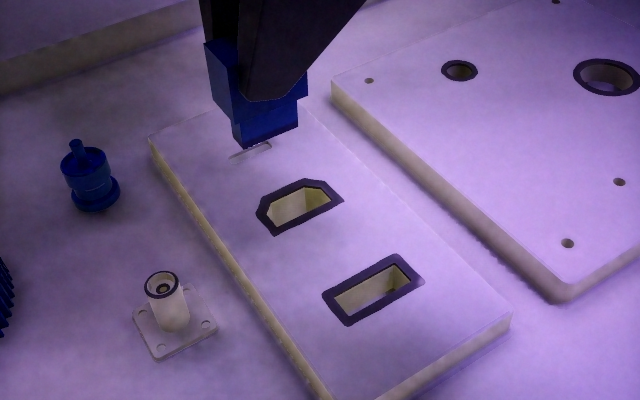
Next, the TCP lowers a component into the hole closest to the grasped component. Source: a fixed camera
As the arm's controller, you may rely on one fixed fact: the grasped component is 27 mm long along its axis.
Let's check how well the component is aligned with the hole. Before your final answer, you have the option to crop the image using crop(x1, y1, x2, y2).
crop(200, 90, 410, 300)
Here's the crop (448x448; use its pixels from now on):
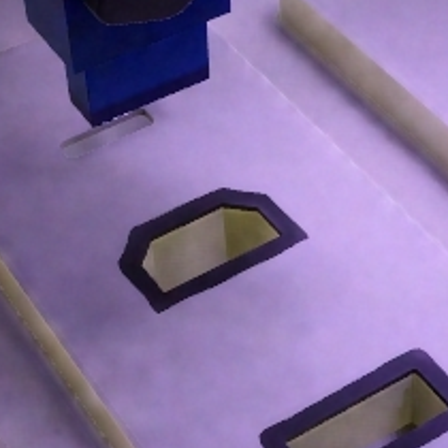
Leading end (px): (136, 84)
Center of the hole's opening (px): (205, 240)
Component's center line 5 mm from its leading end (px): (133, 52)
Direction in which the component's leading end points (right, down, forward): [0.02, 0.70, 0.72]
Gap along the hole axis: 0.0255 m
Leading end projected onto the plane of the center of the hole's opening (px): (157, 230)
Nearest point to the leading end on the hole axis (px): (189, 94)
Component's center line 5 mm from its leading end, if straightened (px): (131, 52)
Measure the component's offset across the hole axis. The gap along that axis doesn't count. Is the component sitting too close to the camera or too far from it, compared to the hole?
Too far
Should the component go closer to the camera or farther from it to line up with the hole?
Closer
